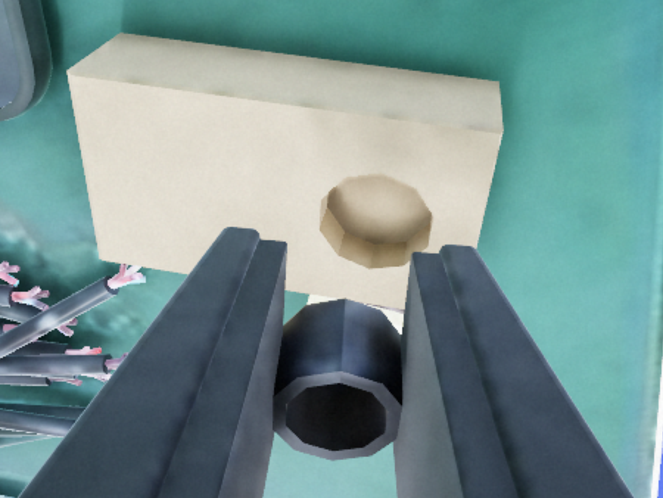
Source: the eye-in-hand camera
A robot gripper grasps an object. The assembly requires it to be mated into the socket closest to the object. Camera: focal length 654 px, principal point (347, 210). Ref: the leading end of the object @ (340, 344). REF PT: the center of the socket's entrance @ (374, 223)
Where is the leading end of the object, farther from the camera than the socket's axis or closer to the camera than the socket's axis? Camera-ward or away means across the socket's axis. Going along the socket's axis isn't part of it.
farther
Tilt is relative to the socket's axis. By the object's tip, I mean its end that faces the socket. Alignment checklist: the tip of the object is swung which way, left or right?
left
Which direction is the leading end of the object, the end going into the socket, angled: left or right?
left
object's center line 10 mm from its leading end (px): (336, 412)
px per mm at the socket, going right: 6.8
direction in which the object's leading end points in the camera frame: [0.03, -0.56, 0.83]
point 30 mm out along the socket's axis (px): (340, 377)
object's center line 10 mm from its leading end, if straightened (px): (324, 410)
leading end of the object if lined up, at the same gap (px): (350, 333)
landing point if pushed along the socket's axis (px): (366, 233)
